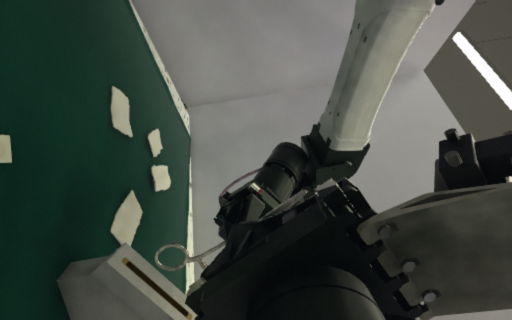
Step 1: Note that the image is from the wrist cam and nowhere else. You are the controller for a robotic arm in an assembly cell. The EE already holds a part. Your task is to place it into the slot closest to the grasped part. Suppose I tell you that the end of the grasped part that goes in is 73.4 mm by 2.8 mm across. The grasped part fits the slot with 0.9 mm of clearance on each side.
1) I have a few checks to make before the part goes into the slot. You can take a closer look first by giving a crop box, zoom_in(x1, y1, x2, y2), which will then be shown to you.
zoom_in(90, 30, 380, 320)
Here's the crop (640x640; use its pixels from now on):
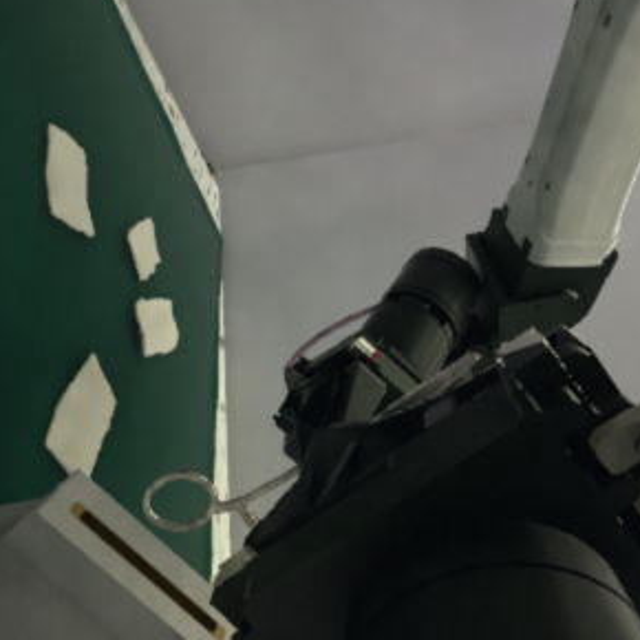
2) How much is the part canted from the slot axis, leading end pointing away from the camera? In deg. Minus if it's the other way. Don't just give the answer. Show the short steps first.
Leading end at (193, 563)
50 mm back along its center line: (292, 490)
If it were straight, that would be at (268, 526)
The difference has a component of 45.4 px farther from the camera
At about 2.12 px/mm, that's 45.4 / 2.12 = 21.4 mm
Its tail end leans asin(21.4 / 50) = 25° that way, so its leading end points closer to the camera
Answer: -25
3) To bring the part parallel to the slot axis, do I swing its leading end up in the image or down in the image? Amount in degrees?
Up, 10 degrees
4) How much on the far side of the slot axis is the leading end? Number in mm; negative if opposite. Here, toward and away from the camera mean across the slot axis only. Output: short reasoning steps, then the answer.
Leading end at (193, 563), slot at (150, 573)
Gap along the axis ≈ 20.0 mm
Pushed straight in, it lands at (167, 575)
Its miss has a component of 15.9 px farther from the camera
Scale that way ≈ 2.44 px/mm
Offset = 15.9 / 2.44 = 6.5 mm
Answer: 6.5
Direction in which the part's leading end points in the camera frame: [-0.80, 0.60, 0.04]
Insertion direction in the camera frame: [-0.70, 0.52, 0.49]
